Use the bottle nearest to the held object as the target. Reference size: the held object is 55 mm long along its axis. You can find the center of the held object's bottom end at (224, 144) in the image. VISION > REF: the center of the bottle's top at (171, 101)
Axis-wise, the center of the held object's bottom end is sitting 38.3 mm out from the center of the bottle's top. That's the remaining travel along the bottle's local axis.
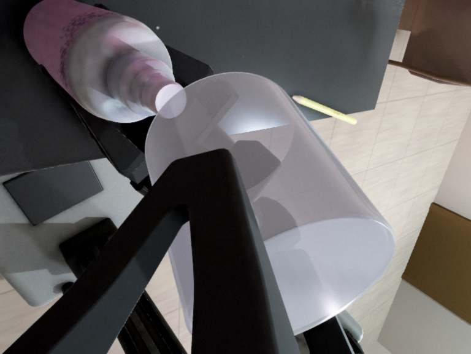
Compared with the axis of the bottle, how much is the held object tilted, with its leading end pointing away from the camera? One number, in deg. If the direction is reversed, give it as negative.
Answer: 7
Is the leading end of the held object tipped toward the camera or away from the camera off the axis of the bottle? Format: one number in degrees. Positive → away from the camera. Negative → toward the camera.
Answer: 7
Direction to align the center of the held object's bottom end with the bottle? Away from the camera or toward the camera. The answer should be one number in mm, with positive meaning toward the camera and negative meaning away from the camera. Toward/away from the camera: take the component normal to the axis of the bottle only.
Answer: 1
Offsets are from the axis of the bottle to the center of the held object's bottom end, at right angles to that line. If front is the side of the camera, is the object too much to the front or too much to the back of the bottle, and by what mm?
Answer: Too much to the back, 1 mm.
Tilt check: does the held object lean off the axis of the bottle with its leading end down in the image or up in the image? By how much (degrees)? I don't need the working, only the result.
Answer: Up, 20°
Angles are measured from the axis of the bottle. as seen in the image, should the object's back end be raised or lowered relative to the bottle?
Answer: it should be raised.
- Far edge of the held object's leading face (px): (270, 175)
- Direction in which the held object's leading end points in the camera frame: [-0.31, -0.65, 0.69]
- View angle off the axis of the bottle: 32°
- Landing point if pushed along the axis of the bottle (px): (169, 110)
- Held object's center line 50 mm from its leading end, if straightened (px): (349, 223)
